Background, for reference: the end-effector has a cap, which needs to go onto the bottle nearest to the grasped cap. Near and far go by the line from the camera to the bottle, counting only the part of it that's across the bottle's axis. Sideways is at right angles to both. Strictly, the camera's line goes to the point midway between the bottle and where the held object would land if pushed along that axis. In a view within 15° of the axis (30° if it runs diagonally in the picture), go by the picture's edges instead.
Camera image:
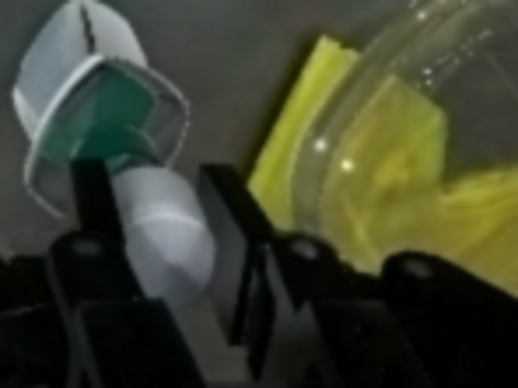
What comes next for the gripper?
Tilt the cap's rear end 3° to the right and 7° nearer to the camera, pivoting on its leading end. Shift the cap 2 mm to the left and 3 mm nearer to the camera. Then slide it straight on.
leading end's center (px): (144, 214)
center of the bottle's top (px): (126, 194)
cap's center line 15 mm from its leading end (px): (157, 254)
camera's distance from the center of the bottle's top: 17.7 cm
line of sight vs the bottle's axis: 24°
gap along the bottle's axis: 7 mm
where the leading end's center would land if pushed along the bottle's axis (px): (138, 201)
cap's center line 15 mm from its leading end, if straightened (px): (158, 246)
